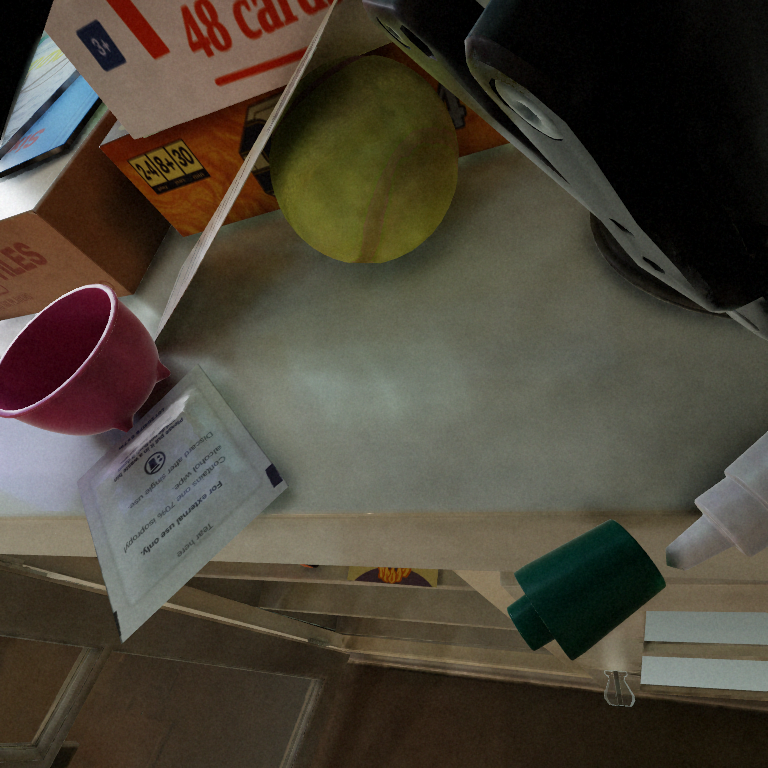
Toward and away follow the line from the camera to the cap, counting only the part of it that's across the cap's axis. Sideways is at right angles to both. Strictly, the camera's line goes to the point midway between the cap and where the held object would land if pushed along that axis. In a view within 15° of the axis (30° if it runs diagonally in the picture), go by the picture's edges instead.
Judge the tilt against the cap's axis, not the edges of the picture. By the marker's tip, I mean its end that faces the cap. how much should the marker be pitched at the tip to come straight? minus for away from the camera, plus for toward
+13°
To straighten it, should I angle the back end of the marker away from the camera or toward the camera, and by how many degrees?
Away from the camera, 13 degrees
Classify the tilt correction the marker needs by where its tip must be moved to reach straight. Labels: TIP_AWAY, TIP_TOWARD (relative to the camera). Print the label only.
TIP_TOWARD
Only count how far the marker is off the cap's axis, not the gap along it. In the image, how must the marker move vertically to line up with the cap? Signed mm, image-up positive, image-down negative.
+5 mm
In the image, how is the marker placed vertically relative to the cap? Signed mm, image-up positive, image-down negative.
-5 mm
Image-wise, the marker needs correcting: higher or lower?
Higher
